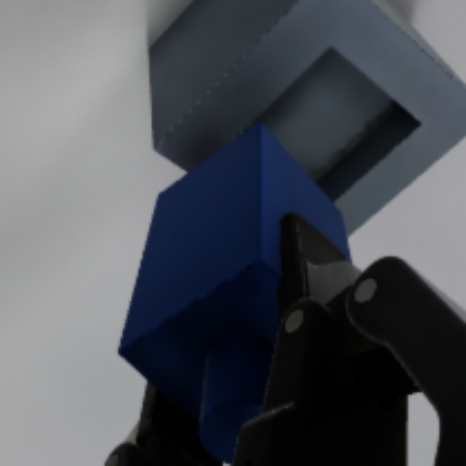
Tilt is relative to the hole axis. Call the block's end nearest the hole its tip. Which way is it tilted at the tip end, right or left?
right

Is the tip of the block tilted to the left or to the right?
The tip is tilted to the right.

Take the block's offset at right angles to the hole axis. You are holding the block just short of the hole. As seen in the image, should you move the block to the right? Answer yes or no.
Yes

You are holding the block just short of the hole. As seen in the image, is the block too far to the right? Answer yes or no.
No

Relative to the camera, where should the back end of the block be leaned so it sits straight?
Away from the camera

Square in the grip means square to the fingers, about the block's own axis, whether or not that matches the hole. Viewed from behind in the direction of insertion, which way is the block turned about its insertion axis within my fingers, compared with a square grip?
Clockwise

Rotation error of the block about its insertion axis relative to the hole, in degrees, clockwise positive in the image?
+7.6
